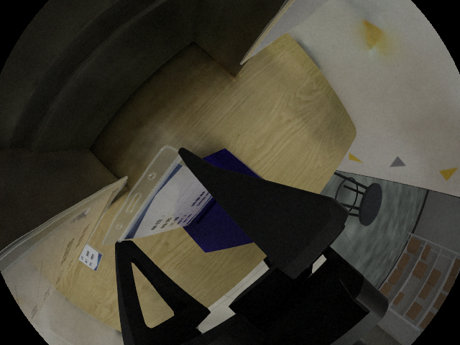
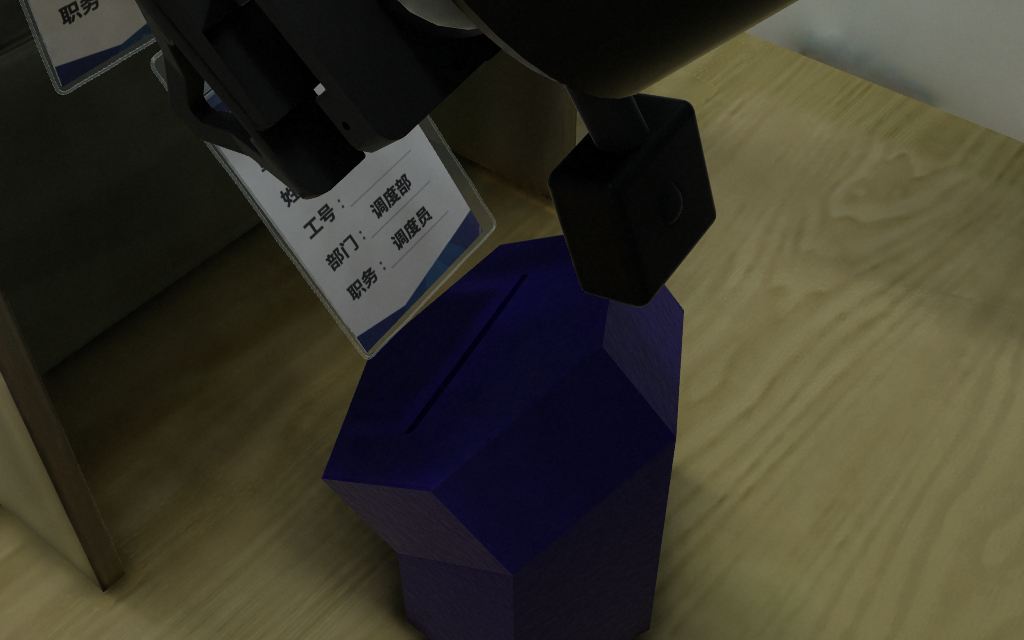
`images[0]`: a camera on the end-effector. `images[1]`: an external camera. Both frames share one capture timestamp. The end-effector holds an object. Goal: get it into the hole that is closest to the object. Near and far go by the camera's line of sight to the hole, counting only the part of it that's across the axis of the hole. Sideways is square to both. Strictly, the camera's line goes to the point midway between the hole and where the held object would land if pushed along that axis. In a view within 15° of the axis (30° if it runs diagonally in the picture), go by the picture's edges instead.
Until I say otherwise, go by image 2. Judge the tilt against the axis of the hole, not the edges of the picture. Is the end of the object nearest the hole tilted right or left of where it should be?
left

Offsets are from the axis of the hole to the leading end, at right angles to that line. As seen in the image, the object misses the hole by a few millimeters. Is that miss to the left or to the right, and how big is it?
To the right, 4.7 mm

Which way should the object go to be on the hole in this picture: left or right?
left
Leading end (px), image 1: (207,202)
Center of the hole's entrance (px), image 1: (214,202)
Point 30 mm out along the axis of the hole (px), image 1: (202,203)
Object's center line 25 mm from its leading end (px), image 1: (198,202)
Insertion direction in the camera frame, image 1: [0.35, 0.12, 0.93]
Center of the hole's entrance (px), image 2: (469,351)
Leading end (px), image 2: (436,292)
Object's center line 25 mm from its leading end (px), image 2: (398,236)
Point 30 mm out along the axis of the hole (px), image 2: (417,292)
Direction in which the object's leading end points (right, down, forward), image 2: [0.49, 0.76, 0.43]
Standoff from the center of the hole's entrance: 25.5 mm
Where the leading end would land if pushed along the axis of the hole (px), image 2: (479,342)
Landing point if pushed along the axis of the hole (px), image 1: (217,201)
